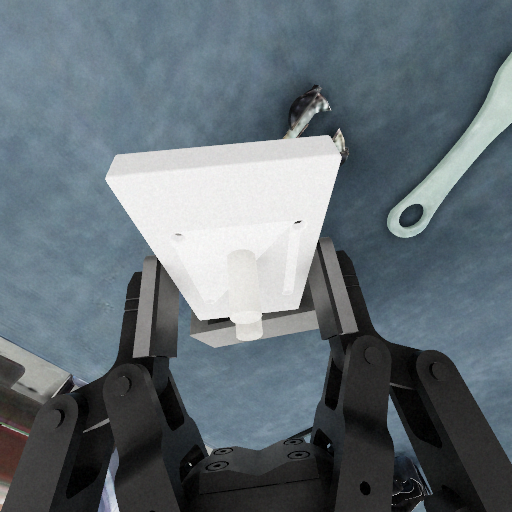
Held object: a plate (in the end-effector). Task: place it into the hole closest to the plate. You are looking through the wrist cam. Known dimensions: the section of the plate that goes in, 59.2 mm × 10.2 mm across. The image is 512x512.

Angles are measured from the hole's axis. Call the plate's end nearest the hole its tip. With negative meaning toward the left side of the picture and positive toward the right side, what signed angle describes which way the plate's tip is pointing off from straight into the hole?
-14°

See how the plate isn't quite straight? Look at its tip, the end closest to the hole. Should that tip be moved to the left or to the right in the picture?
Right

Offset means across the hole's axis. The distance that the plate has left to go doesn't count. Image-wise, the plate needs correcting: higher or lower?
Higher

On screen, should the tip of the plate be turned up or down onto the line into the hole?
up

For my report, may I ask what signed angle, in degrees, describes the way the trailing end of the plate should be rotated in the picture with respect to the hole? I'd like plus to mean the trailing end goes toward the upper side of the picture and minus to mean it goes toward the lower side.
-2°
